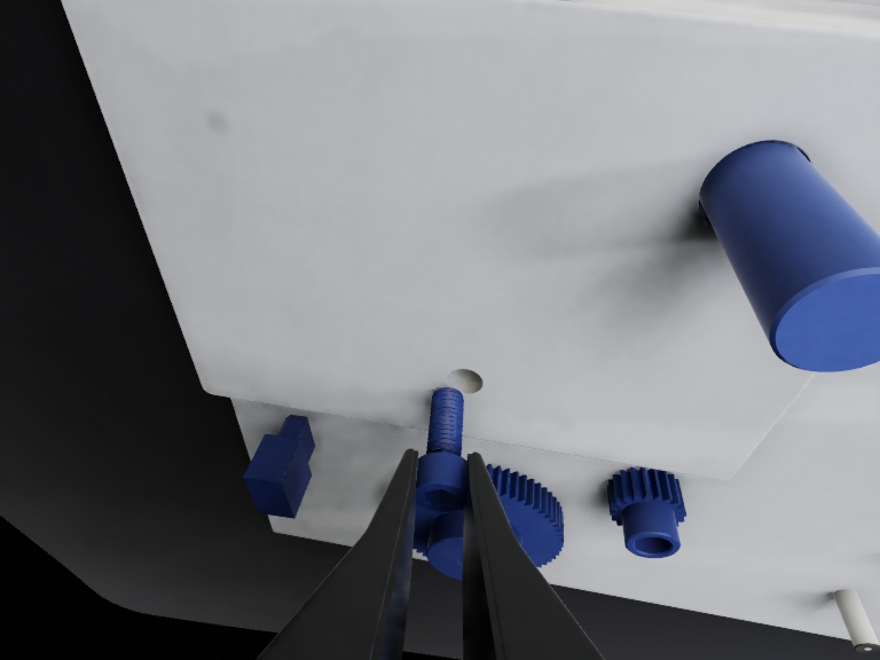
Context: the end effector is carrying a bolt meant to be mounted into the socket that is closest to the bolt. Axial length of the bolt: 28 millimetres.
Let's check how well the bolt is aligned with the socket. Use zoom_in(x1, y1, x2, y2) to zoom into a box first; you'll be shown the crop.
zoom_in(360, 310, 560, 510)
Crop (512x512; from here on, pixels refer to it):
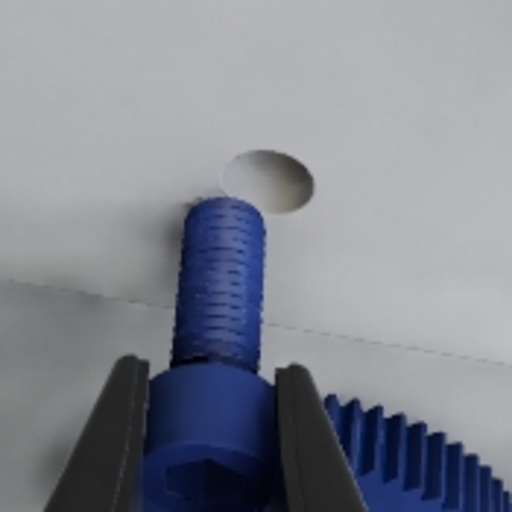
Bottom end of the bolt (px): (225, 223)
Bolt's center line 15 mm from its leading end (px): (215, 351)
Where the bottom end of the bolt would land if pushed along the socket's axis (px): (226, 215)
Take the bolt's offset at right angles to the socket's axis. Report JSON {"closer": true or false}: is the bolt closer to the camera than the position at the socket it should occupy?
{"closer": false}
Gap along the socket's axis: 1.1 mm
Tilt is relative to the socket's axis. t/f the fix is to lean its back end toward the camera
true
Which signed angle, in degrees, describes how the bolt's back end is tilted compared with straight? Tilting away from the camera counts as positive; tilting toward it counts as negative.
+2°
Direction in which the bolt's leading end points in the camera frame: [0.07, -0.69, 0.72]
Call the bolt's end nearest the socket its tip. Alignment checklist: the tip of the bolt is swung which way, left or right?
left
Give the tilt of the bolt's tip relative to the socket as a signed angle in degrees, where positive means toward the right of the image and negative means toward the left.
-5°
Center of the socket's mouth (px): (267, 184)
